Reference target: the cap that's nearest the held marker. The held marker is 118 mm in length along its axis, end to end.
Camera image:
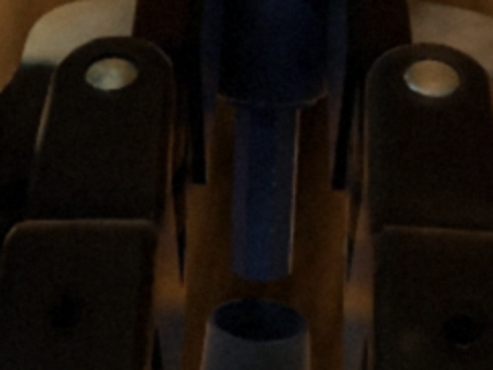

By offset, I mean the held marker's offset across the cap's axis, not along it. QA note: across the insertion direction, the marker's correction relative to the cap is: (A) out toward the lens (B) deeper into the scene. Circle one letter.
A

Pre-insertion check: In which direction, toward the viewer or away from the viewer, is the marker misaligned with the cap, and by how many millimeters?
Away from the viewer, 1.8 mm

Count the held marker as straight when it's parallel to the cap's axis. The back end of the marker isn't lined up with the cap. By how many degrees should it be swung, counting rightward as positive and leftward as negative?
+2°

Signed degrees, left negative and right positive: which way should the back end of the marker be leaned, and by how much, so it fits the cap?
+2°
